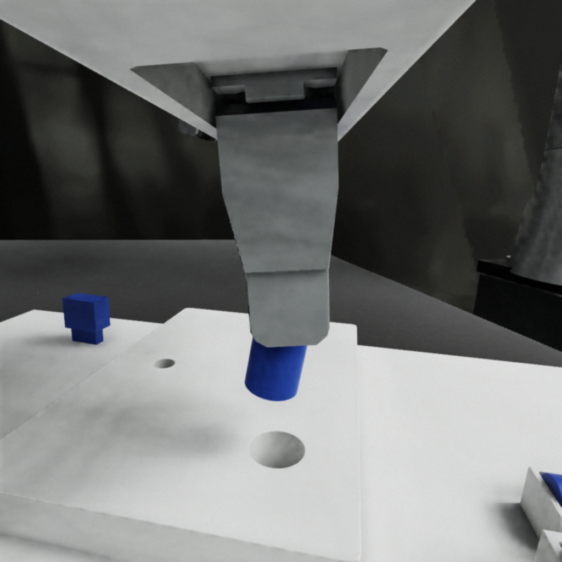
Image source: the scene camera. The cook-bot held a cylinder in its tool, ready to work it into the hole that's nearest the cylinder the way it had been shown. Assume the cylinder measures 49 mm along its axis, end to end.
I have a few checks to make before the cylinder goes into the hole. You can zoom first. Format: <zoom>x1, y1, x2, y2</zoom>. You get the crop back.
<zoom>160, 310, 370, 520</zoom>
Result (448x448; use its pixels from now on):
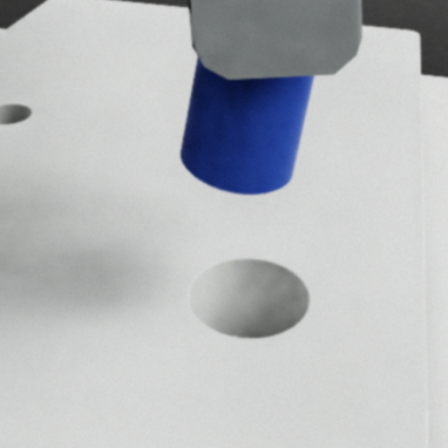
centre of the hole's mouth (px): (248, 294)
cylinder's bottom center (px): (236, 164)
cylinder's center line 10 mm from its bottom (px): (249, 98)
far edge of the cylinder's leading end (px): (238, 136)
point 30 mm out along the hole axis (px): (257, 98)
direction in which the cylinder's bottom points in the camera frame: [-0.18, 0.95, 0.24]
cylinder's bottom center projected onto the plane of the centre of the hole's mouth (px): (231, 282)
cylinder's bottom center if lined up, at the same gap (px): (254, 174)

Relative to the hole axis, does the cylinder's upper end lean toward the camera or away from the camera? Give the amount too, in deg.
0°

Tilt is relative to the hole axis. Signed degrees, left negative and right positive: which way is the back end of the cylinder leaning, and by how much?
+8°

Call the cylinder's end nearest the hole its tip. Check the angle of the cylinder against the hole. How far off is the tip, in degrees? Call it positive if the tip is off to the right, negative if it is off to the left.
-8°

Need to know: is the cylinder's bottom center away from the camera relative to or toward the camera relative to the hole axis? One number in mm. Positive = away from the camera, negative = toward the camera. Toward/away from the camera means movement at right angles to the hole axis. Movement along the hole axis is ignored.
+2.5

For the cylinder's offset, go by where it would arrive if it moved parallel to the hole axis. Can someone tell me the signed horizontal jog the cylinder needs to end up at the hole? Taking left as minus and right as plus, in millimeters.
+2.5 mm

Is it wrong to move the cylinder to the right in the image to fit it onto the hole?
No
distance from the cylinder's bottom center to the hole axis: 3.5 mm
